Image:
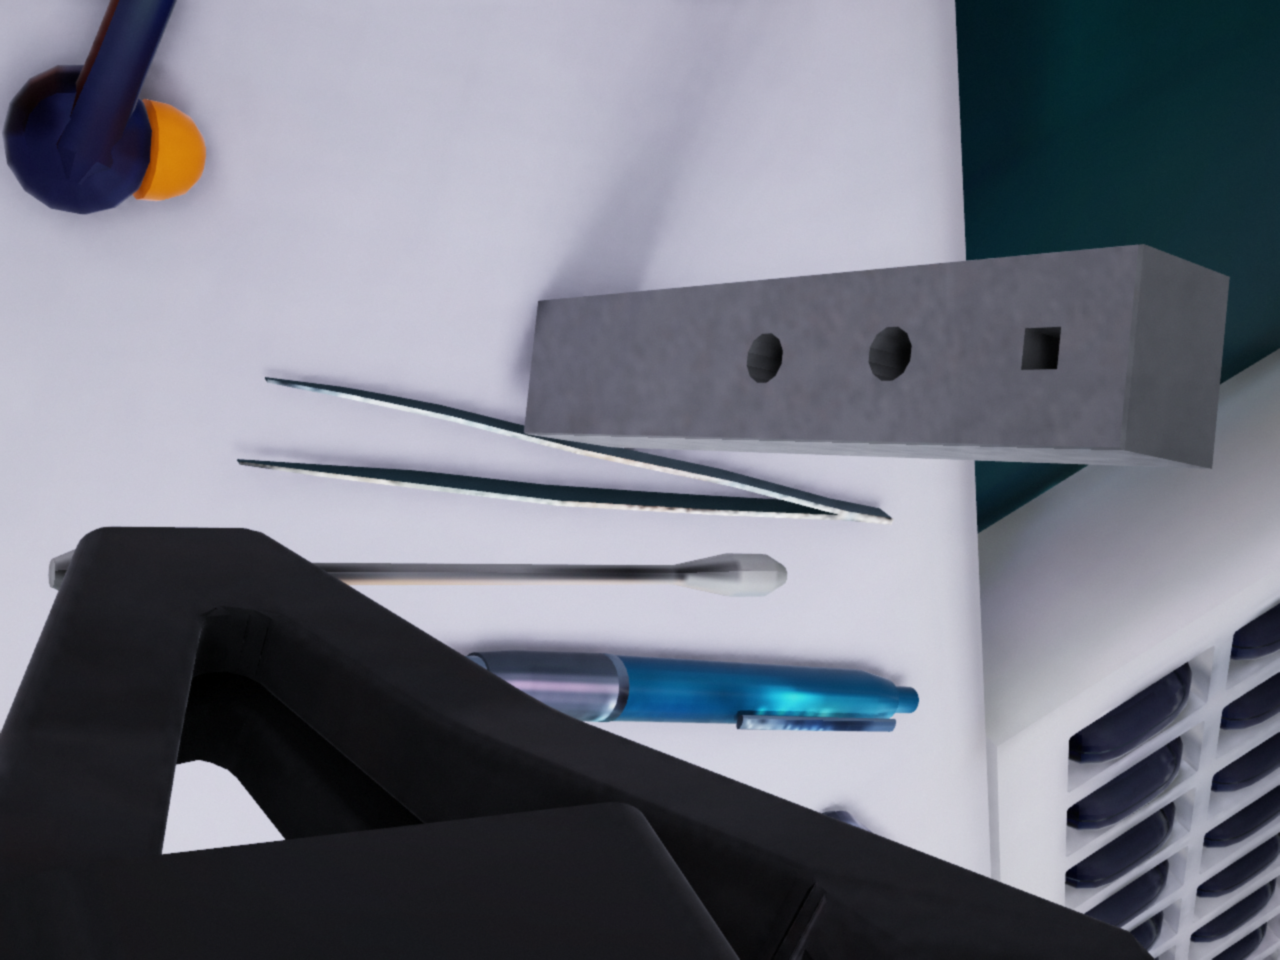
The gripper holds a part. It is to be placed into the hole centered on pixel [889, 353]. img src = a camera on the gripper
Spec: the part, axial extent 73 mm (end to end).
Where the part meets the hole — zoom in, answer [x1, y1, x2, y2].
[490, 230, 1220, 960]
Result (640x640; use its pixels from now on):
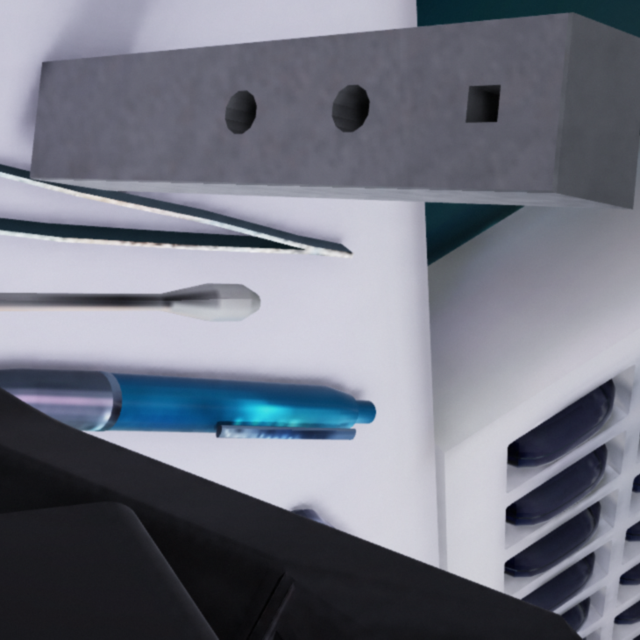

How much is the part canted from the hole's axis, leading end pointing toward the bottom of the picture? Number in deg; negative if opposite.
-4

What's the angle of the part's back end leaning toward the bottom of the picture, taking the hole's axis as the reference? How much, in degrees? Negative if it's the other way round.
4

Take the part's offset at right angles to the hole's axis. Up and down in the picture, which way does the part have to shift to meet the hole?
Up

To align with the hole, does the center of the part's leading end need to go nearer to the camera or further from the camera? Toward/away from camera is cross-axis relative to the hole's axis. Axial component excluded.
further

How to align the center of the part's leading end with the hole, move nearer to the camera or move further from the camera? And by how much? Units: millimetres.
3.6 mm further

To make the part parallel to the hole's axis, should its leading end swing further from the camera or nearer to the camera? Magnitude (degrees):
5 degrees further

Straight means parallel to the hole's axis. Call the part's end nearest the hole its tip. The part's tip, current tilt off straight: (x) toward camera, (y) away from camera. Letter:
x
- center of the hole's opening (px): (350, 108)
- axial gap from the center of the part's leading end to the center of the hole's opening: 15.1 mm
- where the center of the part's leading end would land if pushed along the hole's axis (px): (337, 309)
